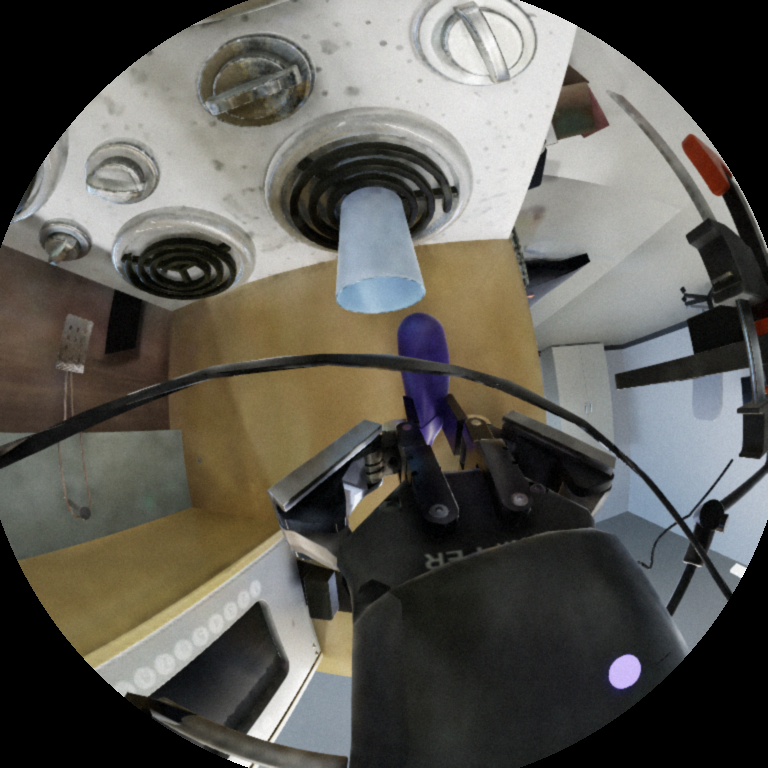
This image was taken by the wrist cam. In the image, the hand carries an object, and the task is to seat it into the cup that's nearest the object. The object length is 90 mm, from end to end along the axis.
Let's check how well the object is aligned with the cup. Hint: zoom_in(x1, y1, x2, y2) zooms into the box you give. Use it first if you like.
zoom_in(270, 250, 510, 490)
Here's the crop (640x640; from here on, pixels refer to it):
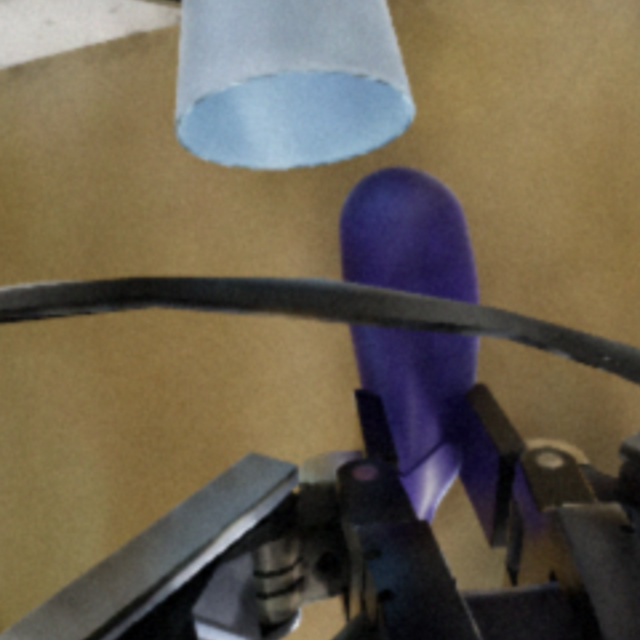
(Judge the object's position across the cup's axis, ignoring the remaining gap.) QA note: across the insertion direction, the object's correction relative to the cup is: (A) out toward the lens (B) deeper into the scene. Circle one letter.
A
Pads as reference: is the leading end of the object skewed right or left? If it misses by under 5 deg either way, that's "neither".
neither
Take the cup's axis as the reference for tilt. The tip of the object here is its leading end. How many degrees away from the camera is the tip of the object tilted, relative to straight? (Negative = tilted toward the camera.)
-5°
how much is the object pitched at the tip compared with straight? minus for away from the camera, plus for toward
+5°
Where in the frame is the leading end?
[393, 168]
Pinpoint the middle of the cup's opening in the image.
[295, 126]
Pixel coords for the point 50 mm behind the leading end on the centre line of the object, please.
[417, 378]
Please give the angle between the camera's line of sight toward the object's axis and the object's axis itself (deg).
75 deg
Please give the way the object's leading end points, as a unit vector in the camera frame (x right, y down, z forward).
[-0.10, -0.99, 0.02]
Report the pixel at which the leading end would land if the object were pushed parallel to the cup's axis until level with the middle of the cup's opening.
[393, 163]
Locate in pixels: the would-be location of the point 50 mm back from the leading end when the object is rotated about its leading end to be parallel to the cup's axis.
[418, 378]
